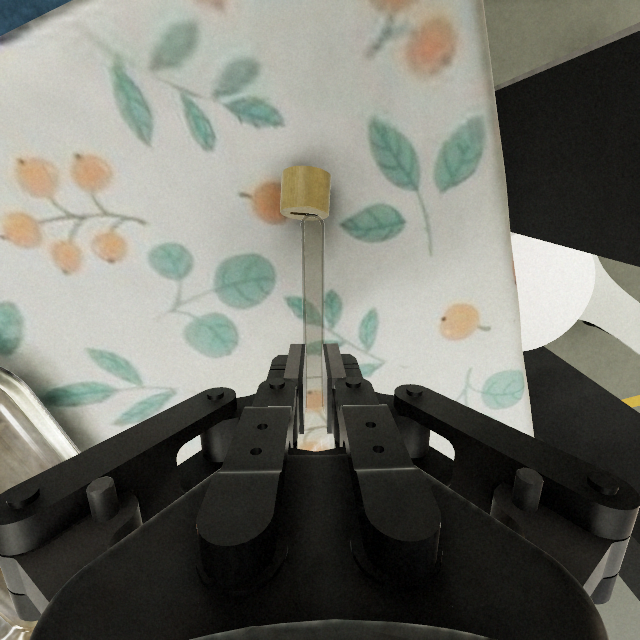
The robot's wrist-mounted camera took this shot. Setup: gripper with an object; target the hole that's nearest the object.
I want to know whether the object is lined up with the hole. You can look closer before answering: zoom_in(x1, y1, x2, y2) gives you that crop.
zoom_in(260, 200, 360, 300)
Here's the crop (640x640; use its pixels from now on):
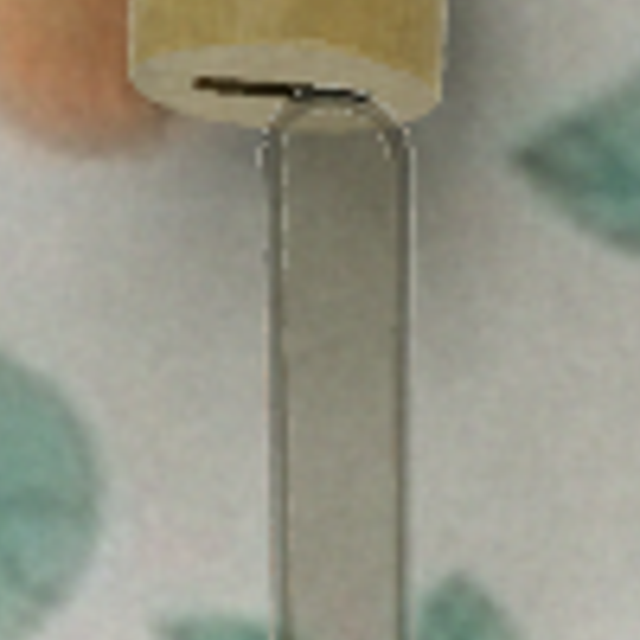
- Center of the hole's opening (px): [284, 91]
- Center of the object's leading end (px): [336, 88]
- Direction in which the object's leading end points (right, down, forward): [-0.01, -1.00, 0.00]
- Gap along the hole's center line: 0.7 mm
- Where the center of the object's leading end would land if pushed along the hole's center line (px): [337, 78]
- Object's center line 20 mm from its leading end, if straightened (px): [319, 375]
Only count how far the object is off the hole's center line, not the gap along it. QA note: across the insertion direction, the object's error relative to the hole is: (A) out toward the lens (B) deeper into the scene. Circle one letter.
A
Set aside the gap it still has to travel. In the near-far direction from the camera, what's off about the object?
It's too near the camera.
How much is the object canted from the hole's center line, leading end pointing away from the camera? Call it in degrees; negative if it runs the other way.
1
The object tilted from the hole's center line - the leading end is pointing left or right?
Left
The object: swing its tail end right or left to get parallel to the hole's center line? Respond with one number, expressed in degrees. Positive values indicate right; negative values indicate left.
-4
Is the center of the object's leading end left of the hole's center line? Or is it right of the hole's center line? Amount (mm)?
3.7 mm right
